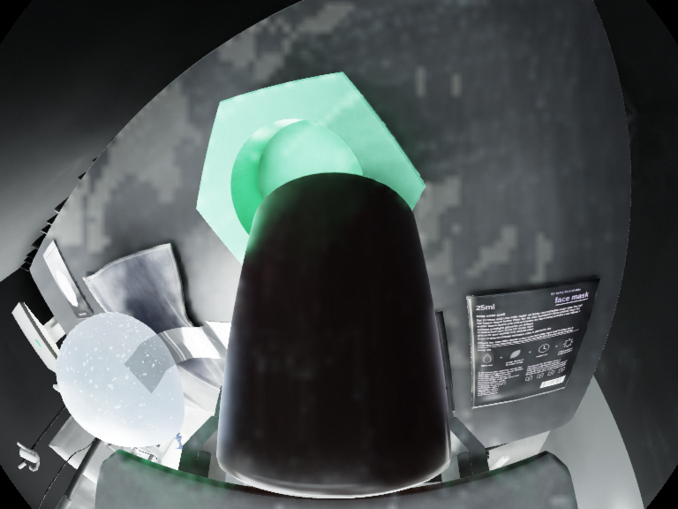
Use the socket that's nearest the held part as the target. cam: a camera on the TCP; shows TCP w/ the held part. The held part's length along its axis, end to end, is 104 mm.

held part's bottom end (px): [334, 238]

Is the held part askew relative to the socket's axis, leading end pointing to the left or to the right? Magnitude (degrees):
10° left

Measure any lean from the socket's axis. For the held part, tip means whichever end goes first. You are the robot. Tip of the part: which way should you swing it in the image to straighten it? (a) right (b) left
a
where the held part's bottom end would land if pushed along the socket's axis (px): [341, 224]
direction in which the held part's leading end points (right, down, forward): [-0.01, -0.81, 0.58]
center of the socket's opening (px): [293, 195]
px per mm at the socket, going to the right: 1.7

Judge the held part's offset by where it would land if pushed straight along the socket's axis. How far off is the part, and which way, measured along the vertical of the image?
16 mm toward the bottom

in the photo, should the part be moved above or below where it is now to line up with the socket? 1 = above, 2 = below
1

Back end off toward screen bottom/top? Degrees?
Toward screen bottom, 28°

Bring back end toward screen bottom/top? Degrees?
Toward screen top, 28°
